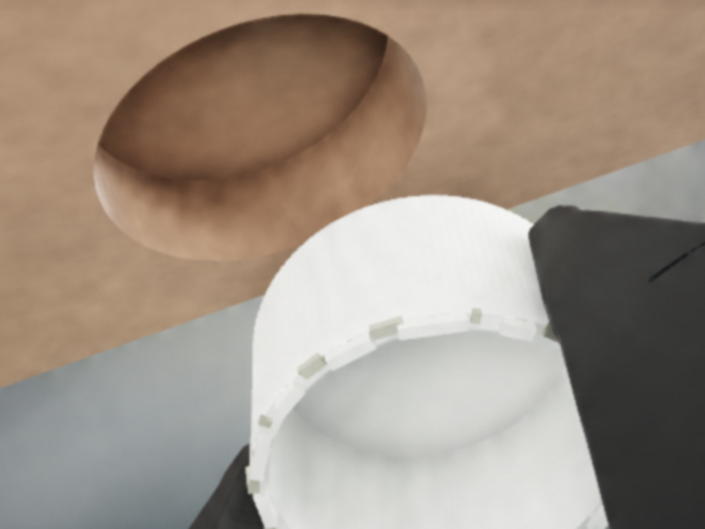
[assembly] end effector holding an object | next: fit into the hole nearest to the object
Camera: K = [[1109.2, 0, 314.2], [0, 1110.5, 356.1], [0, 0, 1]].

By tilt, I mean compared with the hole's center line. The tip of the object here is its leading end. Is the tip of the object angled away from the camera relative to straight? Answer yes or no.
yes
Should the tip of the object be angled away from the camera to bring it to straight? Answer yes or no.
no
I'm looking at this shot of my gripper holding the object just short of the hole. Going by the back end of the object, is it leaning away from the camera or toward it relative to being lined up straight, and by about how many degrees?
Toward the camera, 23°
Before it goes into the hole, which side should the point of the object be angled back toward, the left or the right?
It should be angled back toward the left.
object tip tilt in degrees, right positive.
8
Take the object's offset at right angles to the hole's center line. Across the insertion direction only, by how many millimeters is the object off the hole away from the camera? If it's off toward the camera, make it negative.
+9.4 mm
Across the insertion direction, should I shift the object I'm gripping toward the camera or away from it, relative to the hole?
I should shift it toward the camera.
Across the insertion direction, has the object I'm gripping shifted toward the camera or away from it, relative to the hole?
It has shifted away from the camera.
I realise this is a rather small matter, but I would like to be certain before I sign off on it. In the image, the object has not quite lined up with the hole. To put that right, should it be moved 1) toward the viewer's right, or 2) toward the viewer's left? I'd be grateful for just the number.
2
